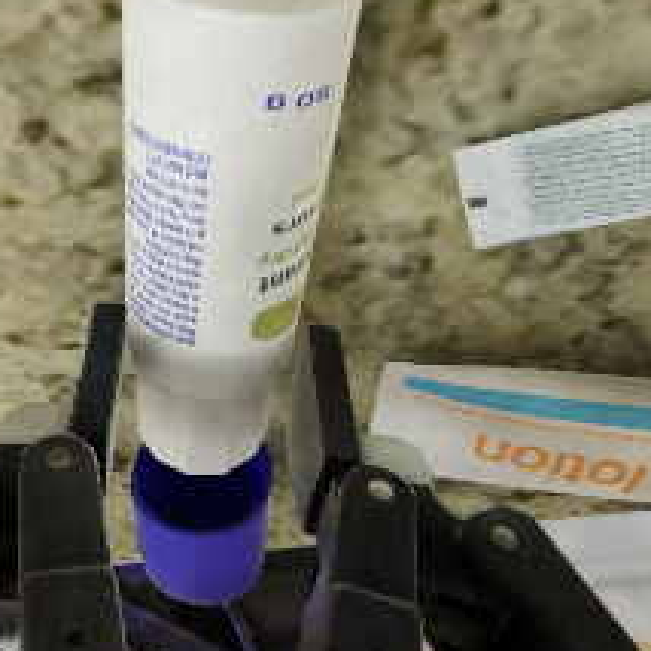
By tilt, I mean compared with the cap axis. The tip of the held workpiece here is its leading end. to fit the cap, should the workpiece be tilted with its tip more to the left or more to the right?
right
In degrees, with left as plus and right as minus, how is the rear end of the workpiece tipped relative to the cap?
-4°
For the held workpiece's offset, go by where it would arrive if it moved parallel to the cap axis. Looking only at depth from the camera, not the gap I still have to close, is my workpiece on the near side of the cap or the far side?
It's on the far side.
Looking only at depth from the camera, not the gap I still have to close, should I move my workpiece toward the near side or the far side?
Toward the near side.
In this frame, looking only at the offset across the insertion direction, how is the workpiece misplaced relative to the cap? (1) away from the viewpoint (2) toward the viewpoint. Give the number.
1
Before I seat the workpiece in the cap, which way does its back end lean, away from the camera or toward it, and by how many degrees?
Toward the camera, by 6 degrees.
